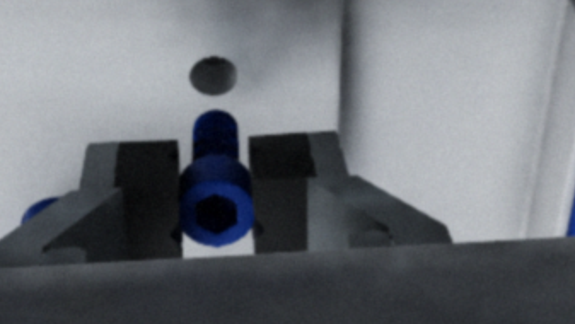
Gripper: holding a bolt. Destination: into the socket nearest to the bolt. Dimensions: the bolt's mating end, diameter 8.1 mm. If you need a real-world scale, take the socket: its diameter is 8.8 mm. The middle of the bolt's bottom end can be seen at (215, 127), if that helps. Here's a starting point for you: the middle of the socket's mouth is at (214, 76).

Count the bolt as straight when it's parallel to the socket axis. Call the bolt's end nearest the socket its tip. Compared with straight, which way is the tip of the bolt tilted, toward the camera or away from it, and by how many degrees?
Away from the camera, 12°
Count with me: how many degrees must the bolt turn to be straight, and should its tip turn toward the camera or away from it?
12 degrees, toward the camera.
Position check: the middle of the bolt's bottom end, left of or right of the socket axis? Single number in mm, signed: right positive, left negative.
0.1
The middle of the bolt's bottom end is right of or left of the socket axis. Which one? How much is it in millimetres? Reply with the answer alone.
0.1 mm right
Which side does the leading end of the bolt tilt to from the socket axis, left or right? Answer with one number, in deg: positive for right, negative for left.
0
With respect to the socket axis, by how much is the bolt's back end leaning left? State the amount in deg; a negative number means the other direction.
0
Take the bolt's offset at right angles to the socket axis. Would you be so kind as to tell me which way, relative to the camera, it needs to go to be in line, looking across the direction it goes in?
Toward the camera
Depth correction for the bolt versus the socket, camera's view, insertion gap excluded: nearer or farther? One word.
nearer
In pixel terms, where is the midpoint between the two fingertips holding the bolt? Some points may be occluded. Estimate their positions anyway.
(214, 170)
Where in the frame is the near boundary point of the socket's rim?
(213, 57)
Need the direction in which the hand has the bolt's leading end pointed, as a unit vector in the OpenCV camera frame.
[-0.06, -0.41, 0.91]
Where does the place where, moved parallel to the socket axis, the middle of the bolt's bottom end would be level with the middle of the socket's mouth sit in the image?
(214, 95)
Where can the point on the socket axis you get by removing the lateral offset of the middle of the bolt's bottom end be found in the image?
(214, 109)
